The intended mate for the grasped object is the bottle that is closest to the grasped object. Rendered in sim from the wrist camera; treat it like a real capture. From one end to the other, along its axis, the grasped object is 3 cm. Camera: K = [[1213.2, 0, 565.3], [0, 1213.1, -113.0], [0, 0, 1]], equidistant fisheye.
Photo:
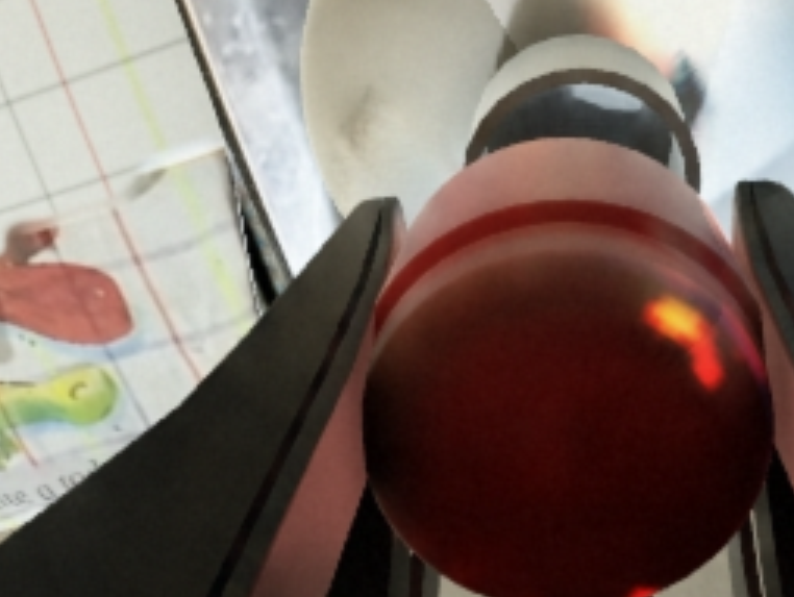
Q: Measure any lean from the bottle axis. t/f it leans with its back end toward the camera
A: true

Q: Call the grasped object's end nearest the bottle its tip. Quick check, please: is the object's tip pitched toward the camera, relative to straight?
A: No

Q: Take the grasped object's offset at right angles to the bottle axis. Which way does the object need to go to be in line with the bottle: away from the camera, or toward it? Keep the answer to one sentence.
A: It needs to go toward the camera.

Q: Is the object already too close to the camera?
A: No

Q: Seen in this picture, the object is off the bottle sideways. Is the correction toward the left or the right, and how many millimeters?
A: Toward the right, 1.8 mm

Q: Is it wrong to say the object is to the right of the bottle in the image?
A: Yes
